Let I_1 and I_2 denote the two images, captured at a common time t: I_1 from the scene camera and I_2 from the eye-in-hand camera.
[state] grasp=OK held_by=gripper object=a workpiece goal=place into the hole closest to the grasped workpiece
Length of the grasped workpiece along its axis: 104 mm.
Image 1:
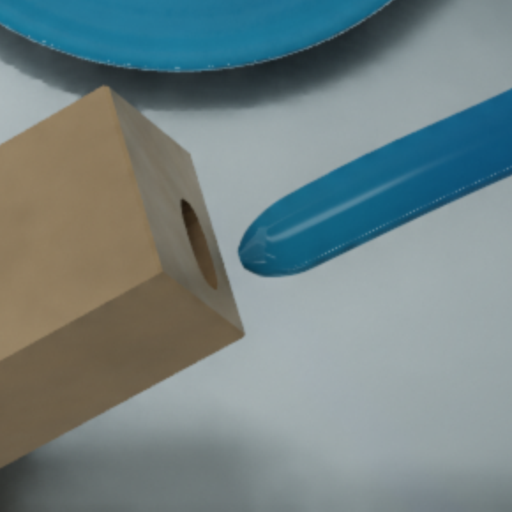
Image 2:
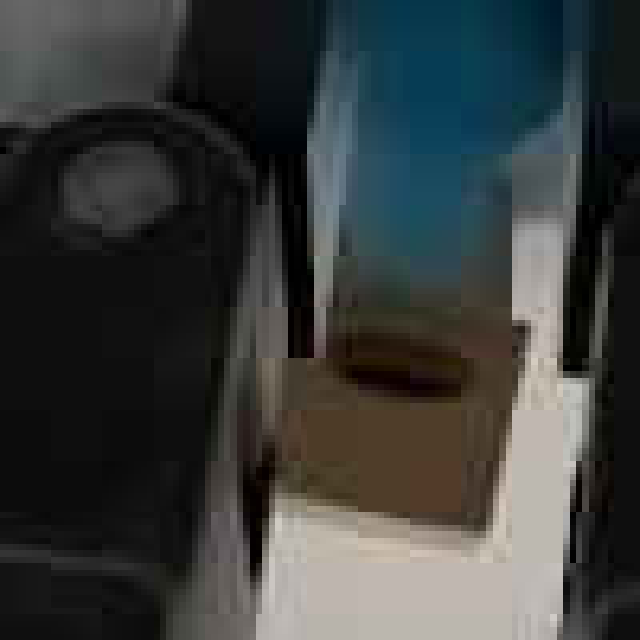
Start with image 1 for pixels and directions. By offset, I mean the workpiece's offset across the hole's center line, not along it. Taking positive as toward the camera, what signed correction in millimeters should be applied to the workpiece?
+7.6 mm
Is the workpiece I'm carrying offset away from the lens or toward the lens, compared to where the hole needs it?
It's offset away from the lens.
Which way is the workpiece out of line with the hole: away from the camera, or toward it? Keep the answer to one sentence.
It is out of line away from the camera.
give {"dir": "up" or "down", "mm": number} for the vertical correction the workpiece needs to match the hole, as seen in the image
{"dir": "up", "mm": 4.5}
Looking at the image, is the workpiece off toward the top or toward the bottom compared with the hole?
It's off toward the bottom of the image.
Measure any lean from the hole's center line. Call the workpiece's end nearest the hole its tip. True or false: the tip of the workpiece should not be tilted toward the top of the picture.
True
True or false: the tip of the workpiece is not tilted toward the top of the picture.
False
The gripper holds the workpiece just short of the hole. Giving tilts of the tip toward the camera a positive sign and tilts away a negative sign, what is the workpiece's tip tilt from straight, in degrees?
+4°
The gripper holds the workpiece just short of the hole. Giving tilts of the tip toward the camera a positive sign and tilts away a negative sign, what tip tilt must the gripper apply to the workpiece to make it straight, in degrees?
-4°
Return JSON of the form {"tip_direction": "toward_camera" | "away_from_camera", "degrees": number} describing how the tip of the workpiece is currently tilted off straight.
{"tip_direction": "toward_camera", "degrees": 4}
